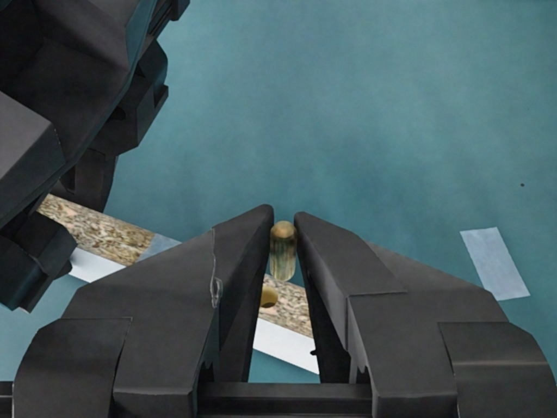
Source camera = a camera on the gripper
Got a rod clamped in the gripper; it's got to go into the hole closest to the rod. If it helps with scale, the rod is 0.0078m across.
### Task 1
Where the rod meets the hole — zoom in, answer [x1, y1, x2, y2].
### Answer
[190, 180, 330, 320]
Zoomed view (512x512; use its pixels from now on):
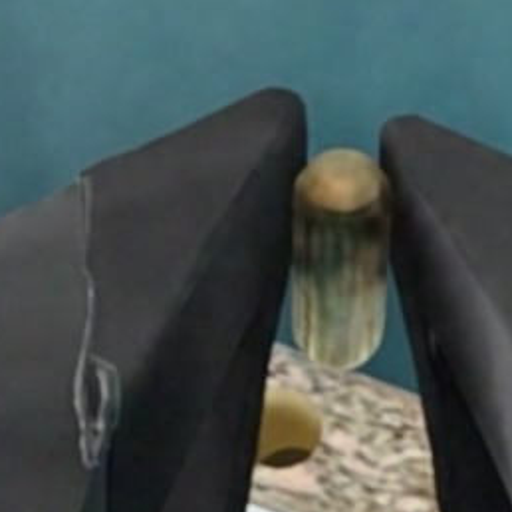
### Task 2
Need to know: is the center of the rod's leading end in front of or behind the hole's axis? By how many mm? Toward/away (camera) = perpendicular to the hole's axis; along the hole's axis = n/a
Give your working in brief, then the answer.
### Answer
Lower end at (337, 340), hole at (279, 428)
Gap along the axis ≈ 16.2 mm
Pushed straight in, it lands at (346, 404)
Its miss has a component of 11.5 px away from the viewer
Scale that way ≈ 10.13 px/mm
Offset = 11.5 / 10.13 = 1.1 mm
Answer: Behind, 1.1 mm
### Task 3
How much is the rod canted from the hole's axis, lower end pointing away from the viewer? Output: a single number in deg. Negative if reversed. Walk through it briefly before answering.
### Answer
Lower end at (337, 340)
20 mm back along its center line: (341, 212)
If it were straight, that would be at (324, 246)
The difference has a component of 32.1 px away from the viewer
At about 11.54 px/mm, that's 32.1 / 11.54 = 2.8 mm
Its rear end leans asin(2.8 / 20) = 8° that way, so its lower end points toward the viewer
Answer: -8
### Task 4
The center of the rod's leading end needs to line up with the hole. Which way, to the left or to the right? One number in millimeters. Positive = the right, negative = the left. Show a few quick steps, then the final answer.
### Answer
Lower end at (337, 340), hole at (279, 428)
Gap along the axis ≈ 16.2 mm
Pushed straight in, it lands at (346, 404)
Its miss has a component of 70.0 px to the right
Scale that way ≈ 10.62 px/mm
Offset = 70.0 / 10.62 = 6.6 mm
Answer: -6.6
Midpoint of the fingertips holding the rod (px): (343, 152)
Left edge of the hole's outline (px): (237, 436)
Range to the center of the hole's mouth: 19.4 cm
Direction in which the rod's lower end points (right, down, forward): [-0.01, 0.60, 0.80]
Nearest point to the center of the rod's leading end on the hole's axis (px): (265, 367)
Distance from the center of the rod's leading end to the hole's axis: 6.7 mm
